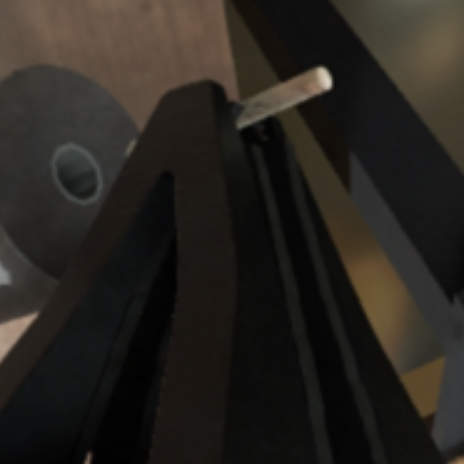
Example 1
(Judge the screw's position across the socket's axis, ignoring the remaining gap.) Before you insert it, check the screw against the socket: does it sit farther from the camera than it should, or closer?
Closer
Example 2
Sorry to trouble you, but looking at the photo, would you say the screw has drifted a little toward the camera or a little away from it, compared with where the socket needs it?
toward
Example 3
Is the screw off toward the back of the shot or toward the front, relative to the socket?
Toward the front
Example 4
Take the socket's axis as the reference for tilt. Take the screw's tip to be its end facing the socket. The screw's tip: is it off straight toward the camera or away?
Away, by 7°.
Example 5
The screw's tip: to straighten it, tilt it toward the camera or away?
Toward, by 7°.
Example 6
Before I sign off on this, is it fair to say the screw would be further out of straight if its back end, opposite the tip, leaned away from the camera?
No
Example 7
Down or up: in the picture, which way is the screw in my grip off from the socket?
down
